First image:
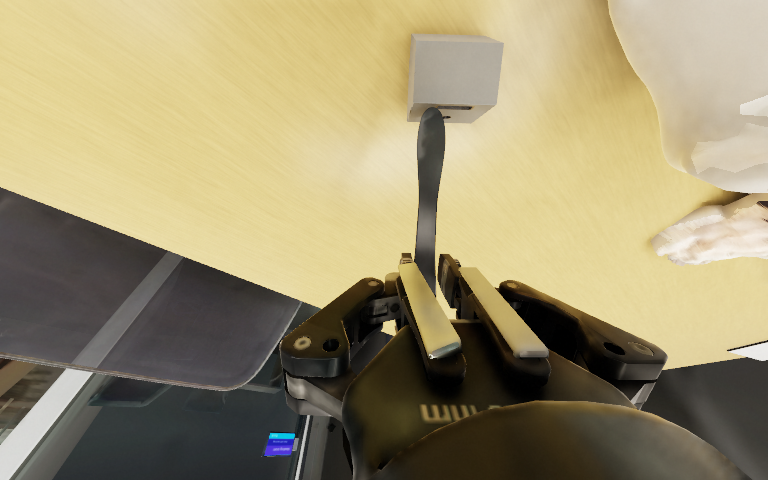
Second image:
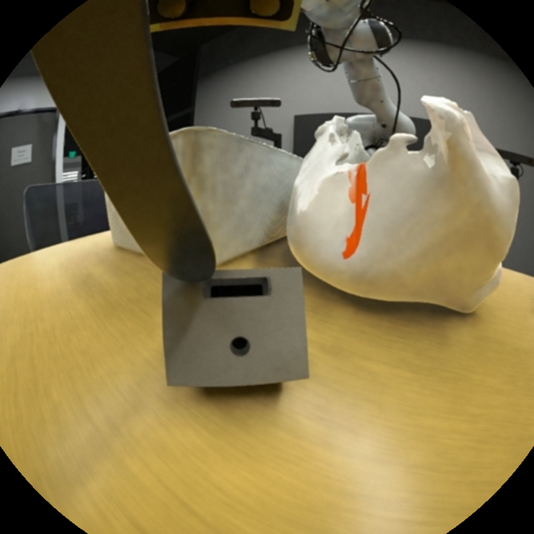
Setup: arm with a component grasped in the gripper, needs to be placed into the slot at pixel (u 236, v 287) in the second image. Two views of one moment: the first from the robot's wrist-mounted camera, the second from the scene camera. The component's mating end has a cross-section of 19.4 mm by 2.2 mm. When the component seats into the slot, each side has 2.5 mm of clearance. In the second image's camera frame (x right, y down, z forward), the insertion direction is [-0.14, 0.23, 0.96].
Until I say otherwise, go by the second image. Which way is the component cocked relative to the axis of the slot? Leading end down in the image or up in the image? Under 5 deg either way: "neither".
down
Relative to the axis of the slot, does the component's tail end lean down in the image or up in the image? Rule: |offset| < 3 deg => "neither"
up
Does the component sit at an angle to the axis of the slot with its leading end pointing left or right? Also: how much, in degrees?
right, 1 deg
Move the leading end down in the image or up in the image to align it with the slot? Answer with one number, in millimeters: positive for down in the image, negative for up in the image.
2
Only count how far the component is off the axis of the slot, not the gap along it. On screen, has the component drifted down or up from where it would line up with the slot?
Up
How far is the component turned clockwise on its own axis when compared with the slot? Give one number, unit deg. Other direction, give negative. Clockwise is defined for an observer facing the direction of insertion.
1
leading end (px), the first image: (432, 107)
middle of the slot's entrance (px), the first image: (454, 107)
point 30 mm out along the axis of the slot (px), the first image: (450, 152)
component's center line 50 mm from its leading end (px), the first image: (428, 181)
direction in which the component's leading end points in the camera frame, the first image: [0.03, -0.99, -0.10]
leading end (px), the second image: (195, 280)
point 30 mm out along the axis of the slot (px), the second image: (237, 270)
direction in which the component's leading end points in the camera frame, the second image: [-0.12, 0.34, 0.93]
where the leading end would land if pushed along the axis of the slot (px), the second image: (196, 280)
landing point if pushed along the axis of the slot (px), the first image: (432, 105)
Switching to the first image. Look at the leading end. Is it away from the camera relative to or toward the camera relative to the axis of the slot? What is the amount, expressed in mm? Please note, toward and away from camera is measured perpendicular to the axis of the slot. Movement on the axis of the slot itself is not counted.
toward, 6 mm
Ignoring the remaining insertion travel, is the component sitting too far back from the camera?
No.
